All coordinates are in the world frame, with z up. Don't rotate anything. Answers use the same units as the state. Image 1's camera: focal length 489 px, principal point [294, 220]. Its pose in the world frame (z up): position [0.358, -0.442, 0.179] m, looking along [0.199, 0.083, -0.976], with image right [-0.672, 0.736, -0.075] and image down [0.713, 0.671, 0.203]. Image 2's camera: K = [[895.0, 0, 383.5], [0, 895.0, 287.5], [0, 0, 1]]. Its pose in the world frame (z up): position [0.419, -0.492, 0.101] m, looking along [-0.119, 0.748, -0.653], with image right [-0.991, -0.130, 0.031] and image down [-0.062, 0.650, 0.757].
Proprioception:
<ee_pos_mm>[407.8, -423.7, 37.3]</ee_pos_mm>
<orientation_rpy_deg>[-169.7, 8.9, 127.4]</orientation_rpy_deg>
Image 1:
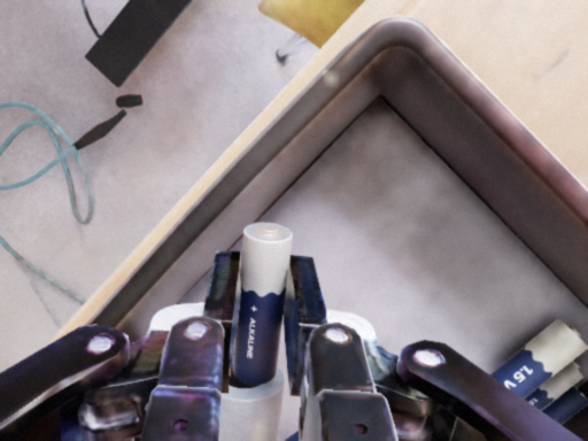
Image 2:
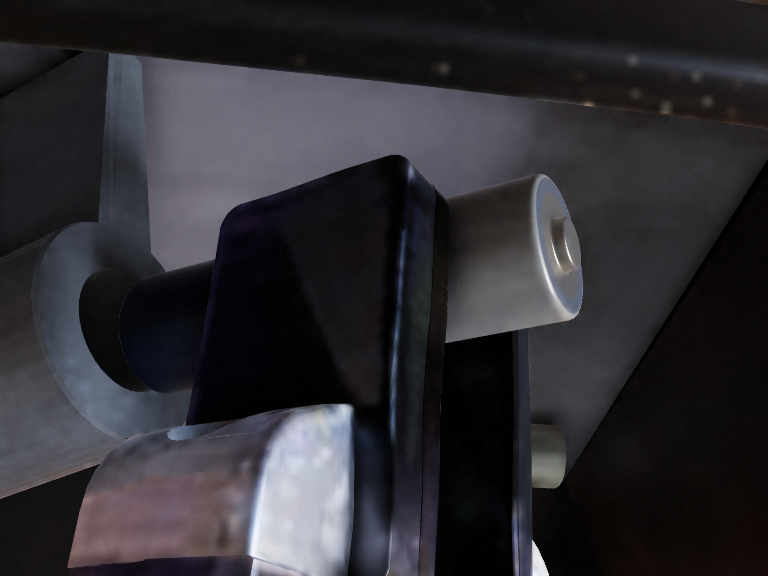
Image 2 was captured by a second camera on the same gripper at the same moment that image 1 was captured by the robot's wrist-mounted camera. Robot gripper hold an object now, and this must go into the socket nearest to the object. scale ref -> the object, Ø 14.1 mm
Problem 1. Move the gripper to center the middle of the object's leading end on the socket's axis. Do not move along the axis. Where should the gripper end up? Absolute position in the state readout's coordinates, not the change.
[409.9, -426.5, 38.0]
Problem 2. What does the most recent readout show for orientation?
[-169.7, 8.9, 127.4]
